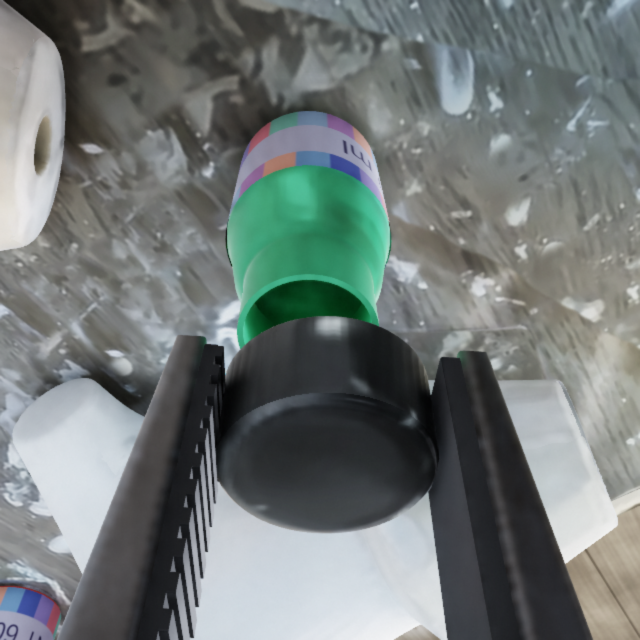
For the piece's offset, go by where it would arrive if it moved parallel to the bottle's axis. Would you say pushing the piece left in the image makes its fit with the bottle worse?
No
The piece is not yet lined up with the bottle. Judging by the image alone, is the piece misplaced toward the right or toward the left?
Toward the right
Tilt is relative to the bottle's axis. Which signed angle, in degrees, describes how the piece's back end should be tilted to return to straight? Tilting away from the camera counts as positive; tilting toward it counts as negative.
-5°
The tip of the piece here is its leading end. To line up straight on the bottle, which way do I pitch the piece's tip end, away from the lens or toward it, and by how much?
Away from the lens, 5°
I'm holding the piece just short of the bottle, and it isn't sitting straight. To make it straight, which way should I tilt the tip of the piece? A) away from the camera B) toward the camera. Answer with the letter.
A
